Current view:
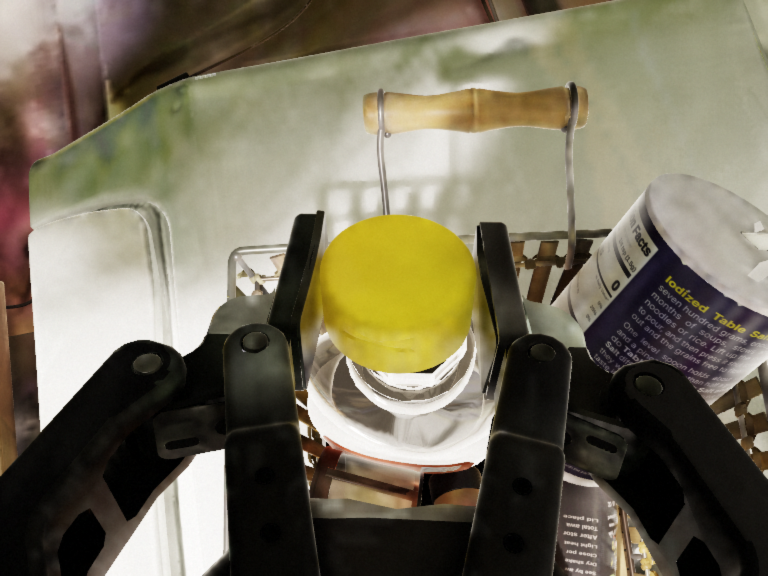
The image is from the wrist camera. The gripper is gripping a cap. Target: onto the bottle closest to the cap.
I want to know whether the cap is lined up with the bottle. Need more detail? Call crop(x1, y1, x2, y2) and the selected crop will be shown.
crop(290, 190, 560, 460)
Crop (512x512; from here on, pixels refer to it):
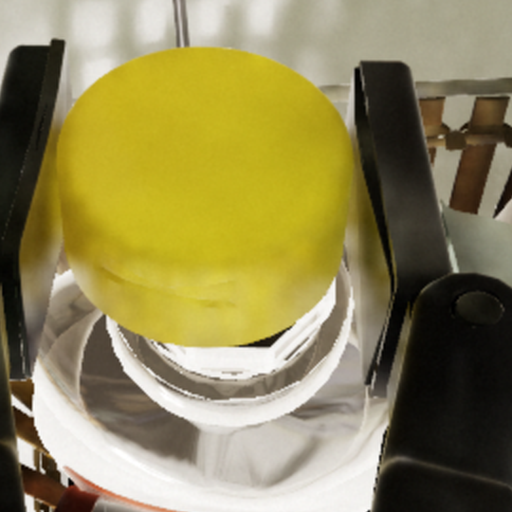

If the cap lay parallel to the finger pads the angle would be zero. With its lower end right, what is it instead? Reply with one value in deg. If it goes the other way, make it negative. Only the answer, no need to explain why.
1

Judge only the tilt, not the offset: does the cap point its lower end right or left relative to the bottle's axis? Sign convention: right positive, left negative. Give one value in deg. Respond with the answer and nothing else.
0

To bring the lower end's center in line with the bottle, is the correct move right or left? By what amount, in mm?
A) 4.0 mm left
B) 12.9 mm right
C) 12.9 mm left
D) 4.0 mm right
D

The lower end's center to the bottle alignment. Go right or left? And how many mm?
Right, 4.0 mm

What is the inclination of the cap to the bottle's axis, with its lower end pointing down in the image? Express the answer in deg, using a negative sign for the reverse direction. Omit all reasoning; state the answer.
25

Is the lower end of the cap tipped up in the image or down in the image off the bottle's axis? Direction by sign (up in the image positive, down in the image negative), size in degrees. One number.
-25

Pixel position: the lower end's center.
(203, 233)

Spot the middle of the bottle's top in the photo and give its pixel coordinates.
(232, 255)

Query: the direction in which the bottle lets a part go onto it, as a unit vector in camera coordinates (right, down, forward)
[0.01, 0.28, 0.96]

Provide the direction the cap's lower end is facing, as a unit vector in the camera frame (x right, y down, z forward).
[0.00, 0.66, 0.76]

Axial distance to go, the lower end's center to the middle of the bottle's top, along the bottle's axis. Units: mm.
Hard to tell from nearly end-on: probably 1 to 19 mm. A side view would help.

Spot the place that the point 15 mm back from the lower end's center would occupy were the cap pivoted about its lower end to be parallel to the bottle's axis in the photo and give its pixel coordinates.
(204, 200)

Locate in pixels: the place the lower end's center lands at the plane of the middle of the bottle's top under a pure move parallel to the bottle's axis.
(202, 254)

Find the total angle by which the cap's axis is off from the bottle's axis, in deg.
25°
